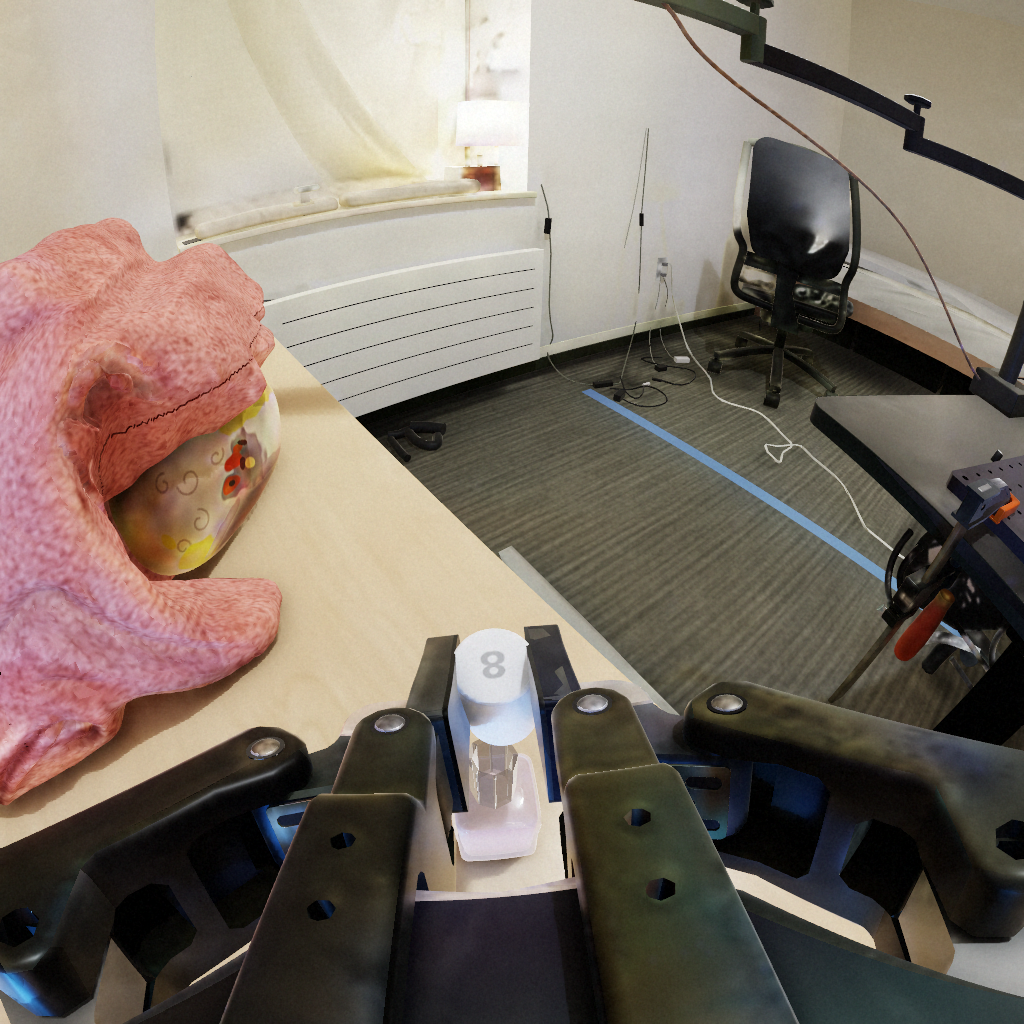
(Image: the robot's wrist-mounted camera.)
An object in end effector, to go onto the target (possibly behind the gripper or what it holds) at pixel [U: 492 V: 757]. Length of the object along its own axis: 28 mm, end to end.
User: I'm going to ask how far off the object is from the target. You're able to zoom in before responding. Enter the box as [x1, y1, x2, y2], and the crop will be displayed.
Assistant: [410, 590, 630, 810]
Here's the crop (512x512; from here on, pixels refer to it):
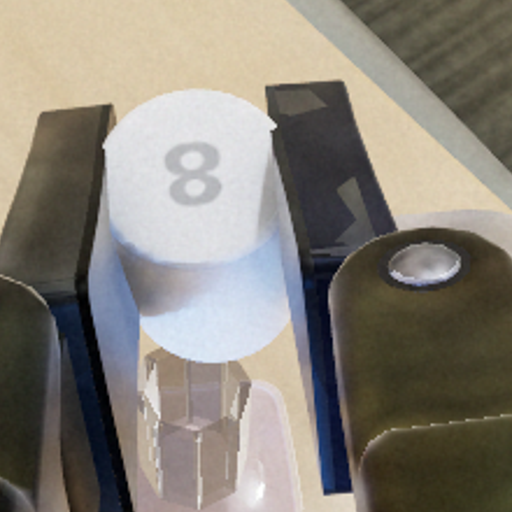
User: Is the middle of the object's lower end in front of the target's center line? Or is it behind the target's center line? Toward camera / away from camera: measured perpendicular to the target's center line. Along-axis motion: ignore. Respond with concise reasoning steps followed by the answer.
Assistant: Lower end at [214, 282], target at [191, 388]
Gap along the axis ≈ 16.3 mm
Pushed straight on, it lands at [214, 349]
Its miss has a component of 38.7 px away from the viewer
Scale that way ≈ 7.74 px/mm
Offset = 38.7 / 7.74 = 5.0 mm
Final answer: Behind
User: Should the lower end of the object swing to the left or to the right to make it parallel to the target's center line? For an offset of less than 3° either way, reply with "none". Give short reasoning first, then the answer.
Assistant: Lower end at [214, 282]
20 mm back along its center line: [199, 208]
If it were straight, that would be at [214, 177]
The difference has a component of 14.9 px to the left
At about 11.08 px/mm, that's 14.9 / 11.08 = 1.3 mm
Its tail end leans asin(1.3 / 20) = 4° that way, so its lower end points to the right
Final answer: Left
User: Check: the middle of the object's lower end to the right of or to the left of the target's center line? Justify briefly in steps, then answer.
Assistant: Lower end at [214, 282], target at [191, 388]
Gap along the axis ≈ 16.3 mm
Pushed straight on, it lands at [214, 349]
Its miss has a component of 22.9 px to the right
Scale that way ≈ 8.83 px/mm
Offset = 22.9 / 8.83 = 2.6 mm
Final answer: Right
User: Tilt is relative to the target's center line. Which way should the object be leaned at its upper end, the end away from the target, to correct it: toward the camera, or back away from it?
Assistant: Back away from it
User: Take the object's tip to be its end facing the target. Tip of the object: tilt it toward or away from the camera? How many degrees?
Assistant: Toward, 9°
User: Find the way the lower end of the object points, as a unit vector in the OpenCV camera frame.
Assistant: [0.05, 0.66, 0.75]
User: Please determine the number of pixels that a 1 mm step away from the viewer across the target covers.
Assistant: 7.9
